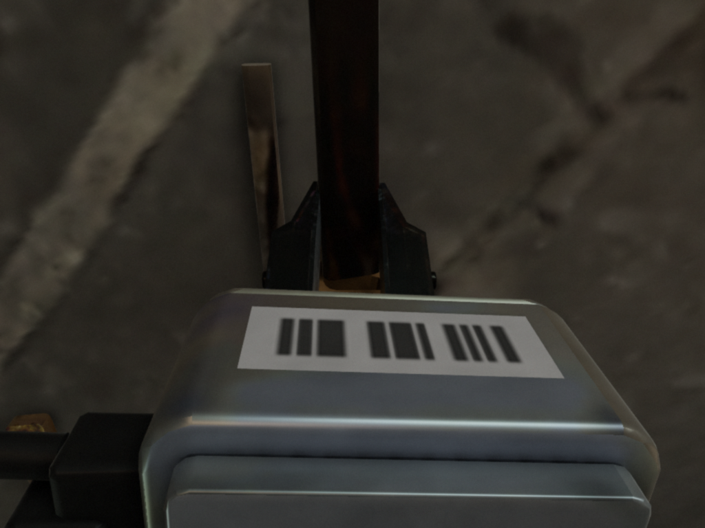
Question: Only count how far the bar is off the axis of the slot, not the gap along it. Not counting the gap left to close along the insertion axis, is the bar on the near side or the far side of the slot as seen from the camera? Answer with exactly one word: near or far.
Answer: far
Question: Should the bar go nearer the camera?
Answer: Yes
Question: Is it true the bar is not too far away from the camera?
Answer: No
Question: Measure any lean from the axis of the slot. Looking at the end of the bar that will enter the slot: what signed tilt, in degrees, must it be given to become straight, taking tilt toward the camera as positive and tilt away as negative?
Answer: 3°
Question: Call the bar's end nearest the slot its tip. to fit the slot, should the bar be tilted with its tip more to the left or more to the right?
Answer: left
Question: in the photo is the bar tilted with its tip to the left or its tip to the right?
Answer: right
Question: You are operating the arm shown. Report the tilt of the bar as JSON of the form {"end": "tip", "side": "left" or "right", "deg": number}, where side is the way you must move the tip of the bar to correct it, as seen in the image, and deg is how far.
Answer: {"end": "tip", "side": "left", "deg": 10}
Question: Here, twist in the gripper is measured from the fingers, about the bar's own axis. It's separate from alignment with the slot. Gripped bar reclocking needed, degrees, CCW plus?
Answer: -17°
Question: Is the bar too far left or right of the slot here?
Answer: left
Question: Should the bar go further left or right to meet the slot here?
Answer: right
